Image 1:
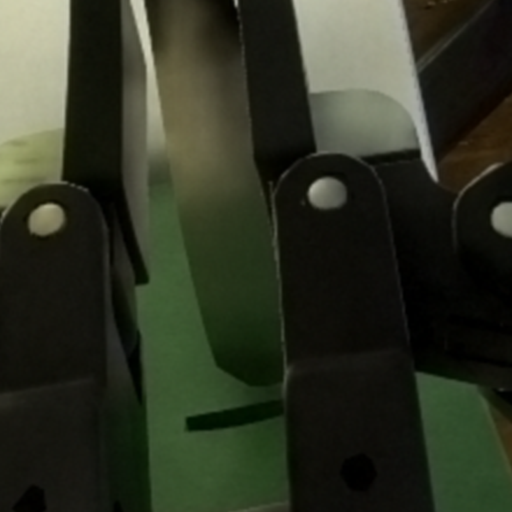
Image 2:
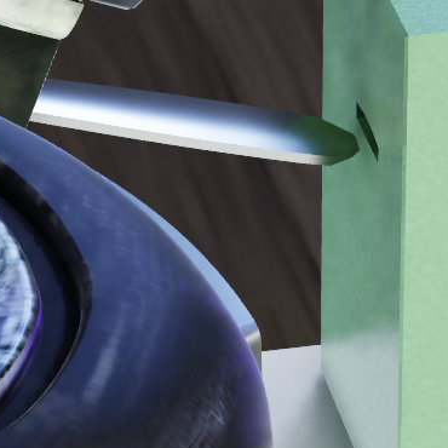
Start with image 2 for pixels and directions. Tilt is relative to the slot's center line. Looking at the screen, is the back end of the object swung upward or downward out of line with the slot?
upward
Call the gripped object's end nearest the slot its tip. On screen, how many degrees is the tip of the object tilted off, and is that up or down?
14°, down
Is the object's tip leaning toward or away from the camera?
It's leaning away from the camera.
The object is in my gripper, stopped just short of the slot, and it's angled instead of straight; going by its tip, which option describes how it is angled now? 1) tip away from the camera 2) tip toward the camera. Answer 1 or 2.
1
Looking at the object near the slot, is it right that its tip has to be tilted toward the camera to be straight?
Yes
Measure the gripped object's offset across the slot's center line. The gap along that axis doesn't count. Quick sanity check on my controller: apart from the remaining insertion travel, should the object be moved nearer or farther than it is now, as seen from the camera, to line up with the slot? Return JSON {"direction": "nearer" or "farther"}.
{"direction": "nearer"}
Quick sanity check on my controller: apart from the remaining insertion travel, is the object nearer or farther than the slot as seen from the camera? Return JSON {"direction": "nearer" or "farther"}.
{"direction": "farther"}
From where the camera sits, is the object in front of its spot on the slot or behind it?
behind
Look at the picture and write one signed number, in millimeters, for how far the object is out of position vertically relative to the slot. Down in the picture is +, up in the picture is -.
+2.5 mm
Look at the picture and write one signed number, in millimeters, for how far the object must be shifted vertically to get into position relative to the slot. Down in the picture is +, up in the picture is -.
-2.5 mm
